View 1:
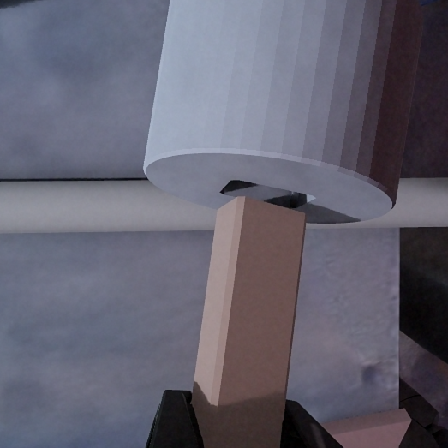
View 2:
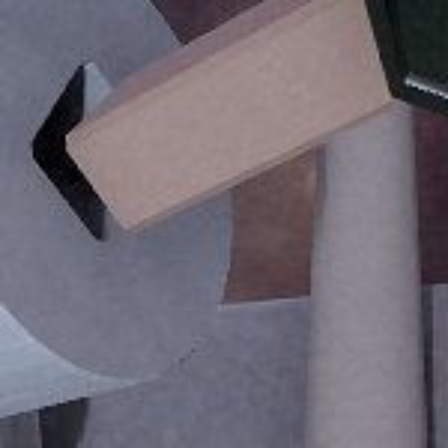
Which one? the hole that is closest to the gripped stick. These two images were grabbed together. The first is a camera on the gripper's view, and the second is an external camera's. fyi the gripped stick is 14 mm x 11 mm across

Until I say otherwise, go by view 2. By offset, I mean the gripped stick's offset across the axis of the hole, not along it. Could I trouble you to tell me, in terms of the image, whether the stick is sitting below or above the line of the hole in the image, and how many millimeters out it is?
Below, 1.6 mm
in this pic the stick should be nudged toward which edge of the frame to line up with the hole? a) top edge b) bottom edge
a
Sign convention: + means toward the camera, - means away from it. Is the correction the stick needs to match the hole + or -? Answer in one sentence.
The correction is +.
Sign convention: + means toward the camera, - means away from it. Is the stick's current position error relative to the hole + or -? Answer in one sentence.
The error is -.
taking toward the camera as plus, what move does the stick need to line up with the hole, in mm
+1.0 mm
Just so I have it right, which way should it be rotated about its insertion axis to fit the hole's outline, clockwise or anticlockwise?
Anticlockwise
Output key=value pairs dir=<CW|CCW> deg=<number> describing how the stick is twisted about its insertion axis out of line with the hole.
dir=CW deg=11
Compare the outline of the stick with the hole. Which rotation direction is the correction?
Counterclockwise
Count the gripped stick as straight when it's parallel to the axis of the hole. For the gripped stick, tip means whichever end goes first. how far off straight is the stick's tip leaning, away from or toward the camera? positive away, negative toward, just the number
+3°
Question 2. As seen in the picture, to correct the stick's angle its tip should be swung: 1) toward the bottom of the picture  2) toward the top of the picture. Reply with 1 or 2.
2
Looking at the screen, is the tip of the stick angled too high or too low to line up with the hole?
Too low
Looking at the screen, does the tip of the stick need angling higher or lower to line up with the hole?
Higher
